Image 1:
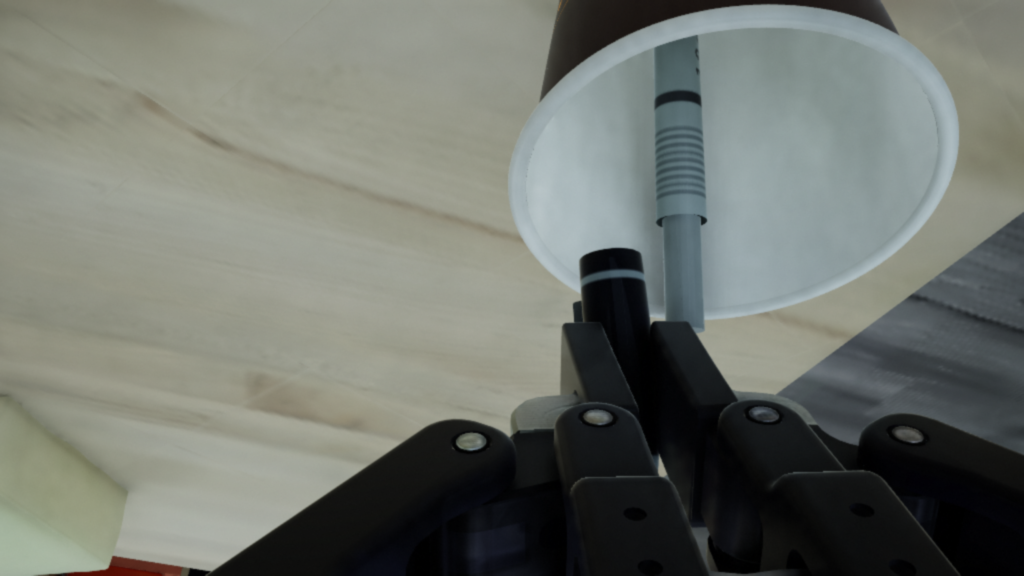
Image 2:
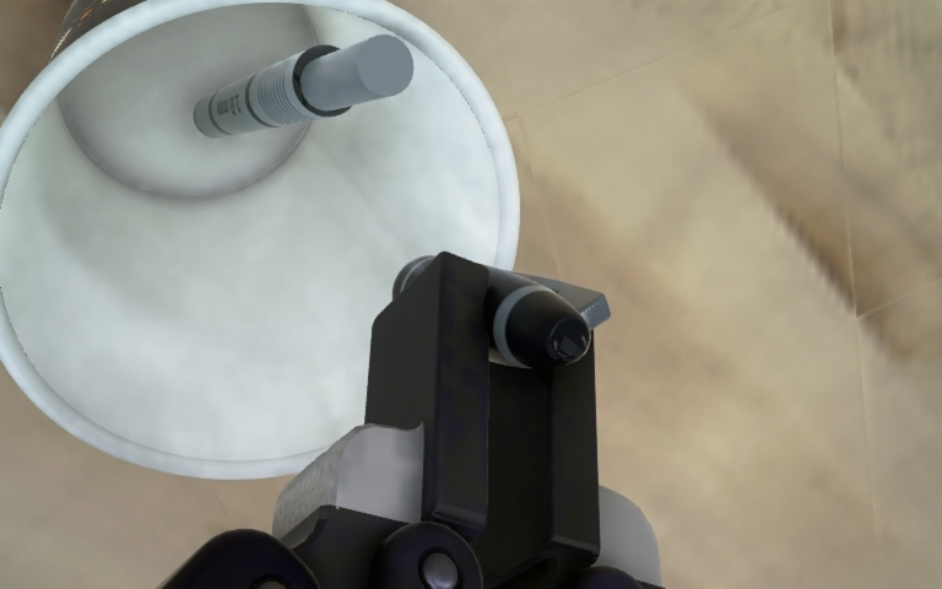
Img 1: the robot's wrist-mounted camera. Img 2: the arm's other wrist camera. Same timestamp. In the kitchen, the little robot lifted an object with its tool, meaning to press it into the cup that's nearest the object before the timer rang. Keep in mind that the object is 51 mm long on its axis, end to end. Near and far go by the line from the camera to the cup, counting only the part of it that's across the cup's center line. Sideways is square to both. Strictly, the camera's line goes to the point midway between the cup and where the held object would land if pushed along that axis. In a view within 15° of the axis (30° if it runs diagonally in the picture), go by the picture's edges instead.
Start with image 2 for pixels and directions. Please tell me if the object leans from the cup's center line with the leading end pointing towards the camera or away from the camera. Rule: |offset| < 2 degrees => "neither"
Away

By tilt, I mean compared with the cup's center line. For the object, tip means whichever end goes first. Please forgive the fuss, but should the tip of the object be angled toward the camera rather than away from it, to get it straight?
Yes

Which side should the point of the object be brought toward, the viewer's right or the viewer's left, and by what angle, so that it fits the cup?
The viewer's right, 11°

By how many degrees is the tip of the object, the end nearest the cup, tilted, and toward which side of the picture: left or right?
11° to the left

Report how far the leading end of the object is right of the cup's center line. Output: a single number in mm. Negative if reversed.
20.1

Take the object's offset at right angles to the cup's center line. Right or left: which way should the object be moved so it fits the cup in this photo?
left

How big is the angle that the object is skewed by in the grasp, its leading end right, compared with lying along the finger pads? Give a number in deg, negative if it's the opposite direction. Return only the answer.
2

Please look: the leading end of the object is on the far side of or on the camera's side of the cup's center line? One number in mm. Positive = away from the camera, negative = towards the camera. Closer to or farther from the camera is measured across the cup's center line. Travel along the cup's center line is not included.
13.1

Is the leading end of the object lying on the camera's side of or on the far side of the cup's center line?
Far side
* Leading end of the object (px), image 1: (610, 257)
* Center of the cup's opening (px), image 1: (725, 197)
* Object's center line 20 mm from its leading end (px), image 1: (619, 354)
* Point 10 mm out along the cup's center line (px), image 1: (731, 235)
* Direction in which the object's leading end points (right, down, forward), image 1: [-0.06, -0.96, 0.28]
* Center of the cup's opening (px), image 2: (268, 257)
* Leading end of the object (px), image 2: (428, 294)
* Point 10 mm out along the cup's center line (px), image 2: (279, 285)
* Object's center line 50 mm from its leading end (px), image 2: (568, 338)
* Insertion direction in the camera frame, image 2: [-0.32, -0.45, 0.83]
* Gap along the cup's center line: 11.6 mm
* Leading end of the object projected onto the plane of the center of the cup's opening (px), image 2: (408, 263)
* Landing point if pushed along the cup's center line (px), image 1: (608, 214)

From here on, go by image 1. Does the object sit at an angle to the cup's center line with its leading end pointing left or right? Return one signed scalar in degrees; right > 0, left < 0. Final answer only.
-1

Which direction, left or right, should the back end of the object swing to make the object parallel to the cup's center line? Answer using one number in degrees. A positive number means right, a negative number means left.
-1
